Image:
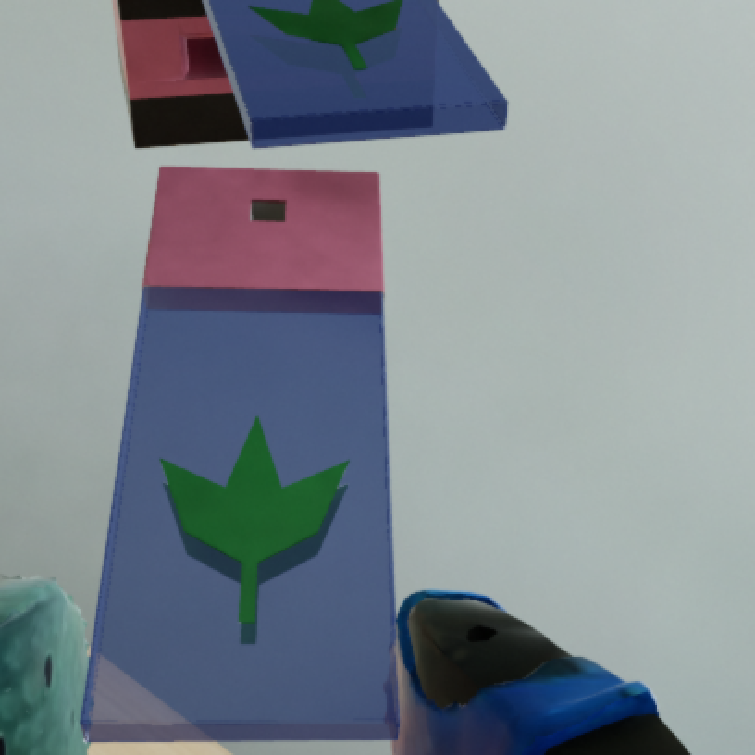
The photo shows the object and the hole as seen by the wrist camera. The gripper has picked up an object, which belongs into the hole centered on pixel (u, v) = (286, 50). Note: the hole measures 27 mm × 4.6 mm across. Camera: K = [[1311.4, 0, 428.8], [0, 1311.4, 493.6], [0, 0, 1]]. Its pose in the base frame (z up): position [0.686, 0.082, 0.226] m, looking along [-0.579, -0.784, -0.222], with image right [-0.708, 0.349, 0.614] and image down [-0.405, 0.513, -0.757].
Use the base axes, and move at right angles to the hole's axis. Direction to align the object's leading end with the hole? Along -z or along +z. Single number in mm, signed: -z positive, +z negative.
-5.9

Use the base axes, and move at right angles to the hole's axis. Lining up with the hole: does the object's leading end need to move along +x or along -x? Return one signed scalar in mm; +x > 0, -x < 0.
-4.7

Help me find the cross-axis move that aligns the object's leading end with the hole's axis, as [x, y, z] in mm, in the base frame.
[-4.7, 1.0, 5.9]

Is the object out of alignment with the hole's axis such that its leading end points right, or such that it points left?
right

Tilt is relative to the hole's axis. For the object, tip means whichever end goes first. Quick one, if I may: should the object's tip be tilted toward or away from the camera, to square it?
Away

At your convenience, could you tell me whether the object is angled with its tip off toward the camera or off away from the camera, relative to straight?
Toward

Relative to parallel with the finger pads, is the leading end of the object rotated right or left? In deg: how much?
left, 1°

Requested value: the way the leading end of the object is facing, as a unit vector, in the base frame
[-0.04, -0.92, 0.40]

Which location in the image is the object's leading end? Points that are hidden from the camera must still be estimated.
(270, 179)

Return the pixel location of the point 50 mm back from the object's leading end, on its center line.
(254, 494)

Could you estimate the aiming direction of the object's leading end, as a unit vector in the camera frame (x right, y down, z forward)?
[-0.05, -0.75, 0.66]

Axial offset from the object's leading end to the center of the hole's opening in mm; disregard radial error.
35.1 mm

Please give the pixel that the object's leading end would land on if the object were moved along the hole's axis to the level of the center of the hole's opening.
(233, 63)

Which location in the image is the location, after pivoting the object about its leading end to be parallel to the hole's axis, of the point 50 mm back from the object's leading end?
(351, 430)

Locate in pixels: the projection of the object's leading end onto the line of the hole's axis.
(331, 163)
